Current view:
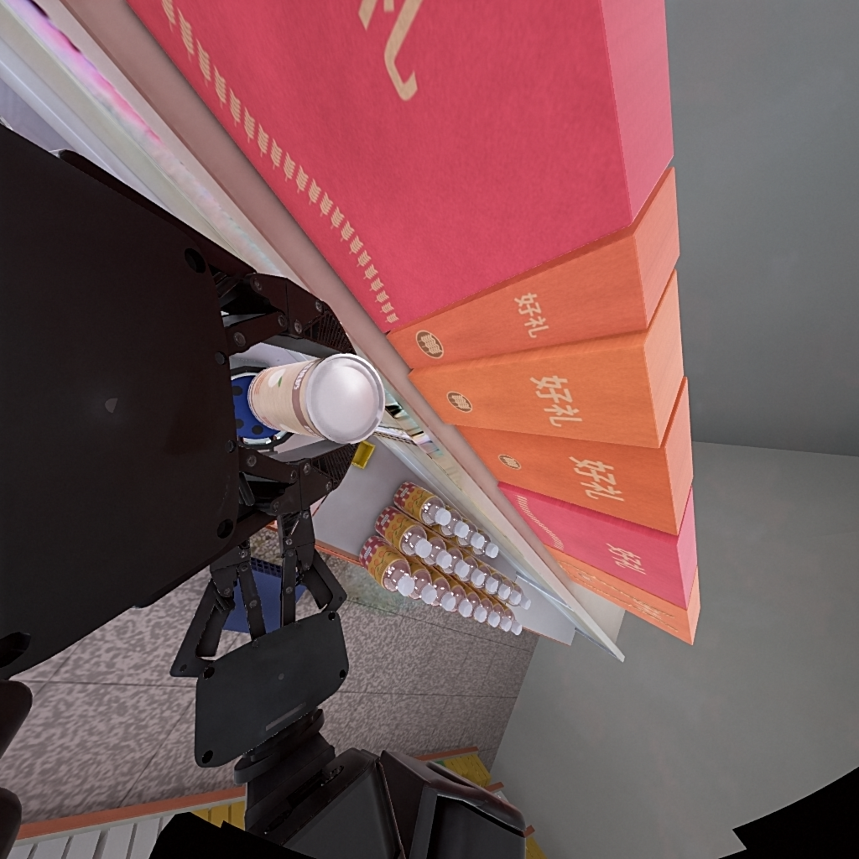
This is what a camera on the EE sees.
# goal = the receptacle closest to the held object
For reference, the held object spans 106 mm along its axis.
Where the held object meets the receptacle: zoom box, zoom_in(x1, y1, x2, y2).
zoom_in(150, 270, 400, 520)
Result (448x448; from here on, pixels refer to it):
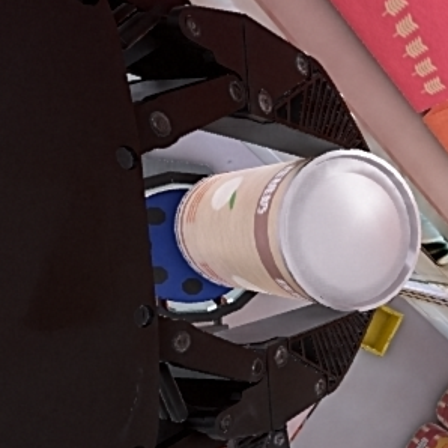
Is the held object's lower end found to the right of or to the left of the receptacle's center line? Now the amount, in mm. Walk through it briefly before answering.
Leading end at [243, 230], receptacle at [191, 249]
Gap along the axis ≈ 8.7 mm
Pushed straight in, it lands at [240, 230]
Its miss has a component of 50.8 px to the right
Scale that way ≈ 2.21 px/mm
Offset = 50.8 / 2.21 = 23.0 mm
Final answer: right, 23.0 mm
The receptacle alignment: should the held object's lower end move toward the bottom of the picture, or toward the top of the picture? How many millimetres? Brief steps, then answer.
Leading end at [243, 230], receptacle at [191, 249]
Gap along the axis ≈ 8.7 mm
Pushed straight in, it lands at [240, 230]
Its miss has a component of 17.9 px toward the top of the picture
Scale that way ≈ 1.9 px/mm
Offset = 17.9 / 1.9 = 9.4 mm
Final answer: down, 9.4 mm
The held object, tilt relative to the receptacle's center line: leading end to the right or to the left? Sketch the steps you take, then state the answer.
Leading end at [243, 230]
50 mm back along its center line: [289, 231]
If it were straight, that would be at [261, 230]
The difference has a component of 28.5 px to the right
At about 2.42 px/mm, that's 28.5 / 2.42 = 11.8 mm
Its tail end leans asin(11.8 / 50) = 14° that way, so its leading end points to the left
Final answer: left
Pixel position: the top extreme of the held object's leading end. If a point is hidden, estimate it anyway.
[239, 171]
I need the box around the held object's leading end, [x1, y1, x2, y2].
[175, 171, 298, 287]
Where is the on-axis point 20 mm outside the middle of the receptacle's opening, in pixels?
[194, 250]
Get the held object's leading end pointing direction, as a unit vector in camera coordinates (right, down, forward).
[-0.78, -0.08, 0.62]
